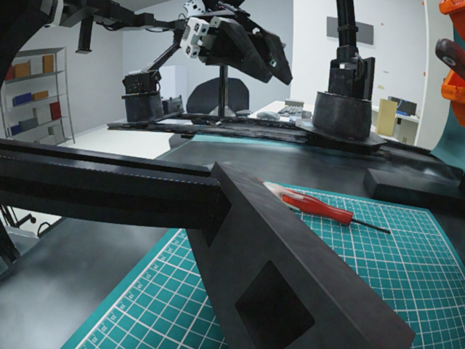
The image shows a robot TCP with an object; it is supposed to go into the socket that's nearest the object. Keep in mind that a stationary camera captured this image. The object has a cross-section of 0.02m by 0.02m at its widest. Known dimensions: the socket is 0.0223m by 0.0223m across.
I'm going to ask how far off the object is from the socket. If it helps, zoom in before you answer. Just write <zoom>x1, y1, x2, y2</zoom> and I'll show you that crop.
<zoom>50, 50, 310, 310</zoom>
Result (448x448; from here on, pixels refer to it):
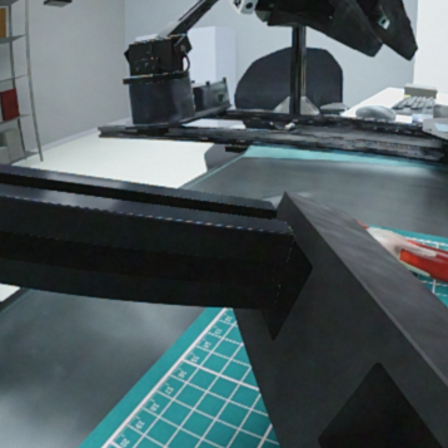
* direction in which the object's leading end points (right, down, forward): [0.89, 0.12, 0.44]
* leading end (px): (271, 253)
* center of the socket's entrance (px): (278, 280)
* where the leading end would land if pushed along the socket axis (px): (287, 257)
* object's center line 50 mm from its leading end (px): (60, 229)
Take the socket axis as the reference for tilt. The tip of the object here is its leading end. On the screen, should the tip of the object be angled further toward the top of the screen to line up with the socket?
No
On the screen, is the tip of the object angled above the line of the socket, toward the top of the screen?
Yes
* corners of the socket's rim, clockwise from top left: (283, 223), (313, 267), (273, 342), (251, 289)
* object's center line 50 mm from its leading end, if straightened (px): (63, 192)
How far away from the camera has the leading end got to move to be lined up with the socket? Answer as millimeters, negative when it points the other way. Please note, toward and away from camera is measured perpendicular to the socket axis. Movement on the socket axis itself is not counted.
2.1
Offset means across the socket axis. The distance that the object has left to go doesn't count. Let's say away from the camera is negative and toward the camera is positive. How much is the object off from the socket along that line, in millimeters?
+2.1 mm
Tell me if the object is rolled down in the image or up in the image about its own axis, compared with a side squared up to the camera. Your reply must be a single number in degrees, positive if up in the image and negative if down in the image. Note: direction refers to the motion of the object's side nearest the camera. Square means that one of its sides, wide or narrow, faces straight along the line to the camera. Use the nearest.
-27
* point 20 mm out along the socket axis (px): (202, 262)
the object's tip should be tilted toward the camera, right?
no
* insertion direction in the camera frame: [0.82, 0.28, 0.50]
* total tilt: 10°
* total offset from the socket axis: 6.4 mm
